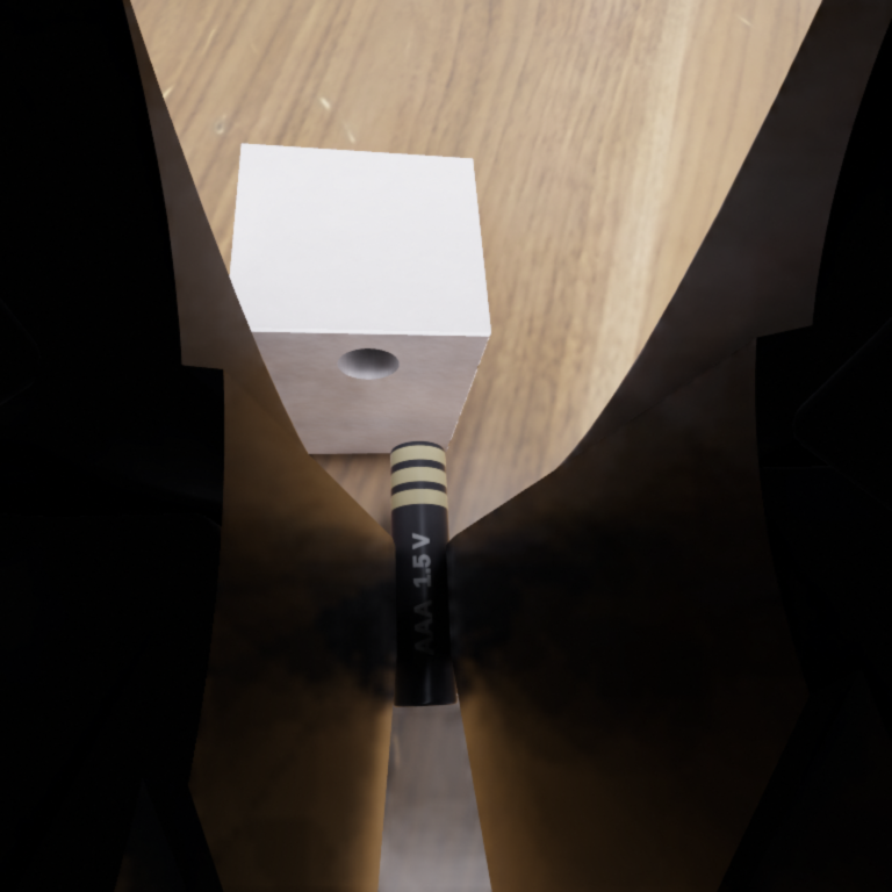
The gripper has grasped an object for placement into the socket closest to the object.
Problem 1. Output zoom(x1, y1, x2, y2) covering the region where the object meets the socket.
zoom(260, 340, 610, 690)
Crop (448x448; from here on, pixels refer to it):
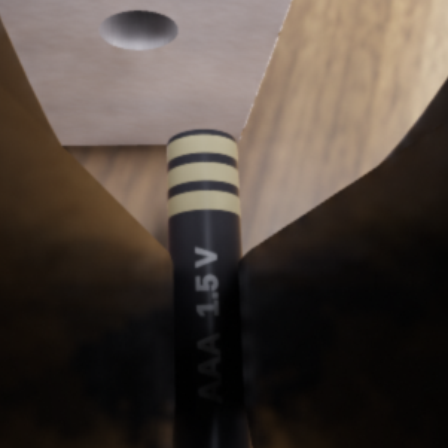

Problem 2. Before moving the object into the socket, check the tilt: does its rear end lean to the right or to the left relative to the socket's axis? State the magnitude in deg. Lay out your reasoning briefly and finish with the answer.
Leading end at [201, 135]
30 mm back along its center line: [208, 346]
If it were straight, that would be at [211, 347]
The difference has a component of 4.0 px to the left
At about 7.63 px/mm, that's 4.0 / 7.63 = 0.5 mm
Its rear end leans asin(0.5 / 30) = 1° that way, so its leading end points to the right
Final answer: 1° left

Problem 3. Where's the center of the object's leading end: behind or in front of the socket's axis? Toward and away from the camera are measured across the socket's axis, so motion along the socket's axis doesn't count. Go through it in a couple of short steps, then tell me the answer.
Leading end at [201, 135], socket at [138, 31]
Gap along the axis ≈ 14.0 mm
Pushed straight in, it lands at [197, 50]
Its miss has a component of 20.6 px away from the viewer
Scale that way ≈ 3.28 px/mm
Offset = 20.6 / 3.28 = 6.3 mm
Final answer: behind
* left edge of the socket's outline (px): [99, 31]
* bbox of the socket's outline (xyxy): [98, 10, 178, 49]
